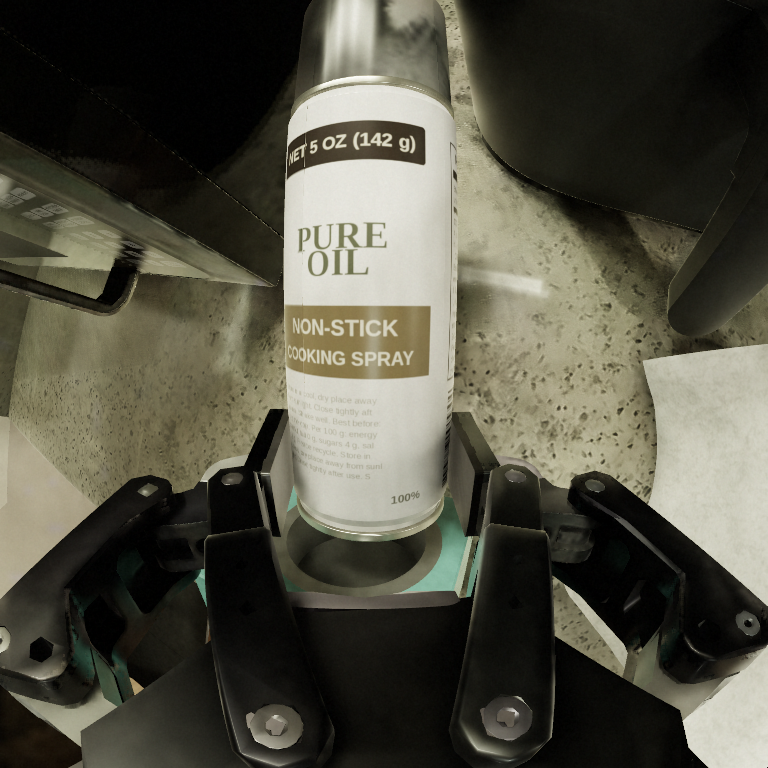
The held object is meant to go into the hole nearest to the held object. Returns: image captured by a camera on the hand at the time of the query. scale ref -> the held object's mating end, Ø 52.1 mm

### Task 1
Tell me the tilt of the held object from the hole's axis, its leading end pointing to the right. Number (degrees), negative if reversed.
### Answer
-1
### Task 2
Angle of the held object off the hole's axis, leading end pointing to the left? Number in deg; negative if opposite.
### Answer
1
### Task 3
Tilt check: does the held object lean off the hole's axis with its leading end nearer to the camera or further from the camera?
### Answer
nearer
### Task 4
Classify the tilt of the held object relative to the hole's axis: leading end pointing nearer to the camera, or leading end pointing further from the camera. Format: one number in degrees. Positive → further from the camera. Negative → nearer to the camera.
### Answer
-6
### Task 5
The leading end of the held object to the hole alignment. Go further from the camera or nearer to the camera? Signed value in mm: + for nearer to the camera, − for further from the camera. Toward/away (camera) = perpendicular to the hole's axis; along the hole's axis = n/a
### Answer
-4.4
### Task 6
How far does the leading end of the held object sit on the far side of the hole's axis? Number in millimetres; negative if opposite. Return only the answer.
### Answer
-4.4
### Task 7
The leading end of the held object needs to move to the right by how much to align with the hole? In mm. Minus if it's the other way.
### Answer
-5.6
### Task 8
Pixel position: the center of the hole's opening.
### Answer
(356, 536)
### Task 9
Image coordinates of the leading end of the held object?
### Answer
(370, 499)
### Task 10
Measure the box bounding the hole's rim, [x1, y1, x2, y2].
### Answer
[286, 496, 426, 587]
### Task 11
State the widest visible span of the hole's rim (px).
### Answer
140 px
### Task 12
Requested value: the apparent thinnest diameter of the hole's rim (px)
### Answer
91 px
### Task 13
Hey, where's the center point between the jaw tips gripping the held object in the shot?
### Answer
(370, 432)
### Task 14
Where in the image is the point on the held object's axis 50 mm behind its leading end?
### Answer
(370, 357)
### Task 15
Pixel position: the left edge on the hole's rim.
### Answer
(287, 535)
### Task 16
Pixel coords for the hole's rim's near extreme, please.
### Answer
(356, 587)
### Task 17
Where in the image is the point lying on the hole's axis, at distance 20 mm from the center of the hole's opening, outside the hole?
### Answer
(354, 494)
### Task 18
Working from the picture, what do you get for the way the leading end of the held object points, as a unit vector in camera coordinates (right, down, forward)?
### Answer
[-0.01, 0.97, 0.23]
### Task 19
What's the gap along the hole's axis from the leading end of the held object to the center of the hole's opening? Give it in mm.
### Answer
20.8 mm
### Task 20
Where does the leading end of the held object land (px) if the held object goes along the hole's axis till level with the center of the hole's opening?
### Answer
(371, 543)
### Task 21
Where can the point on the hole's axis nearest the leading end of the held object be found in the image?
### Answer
(354, 492)
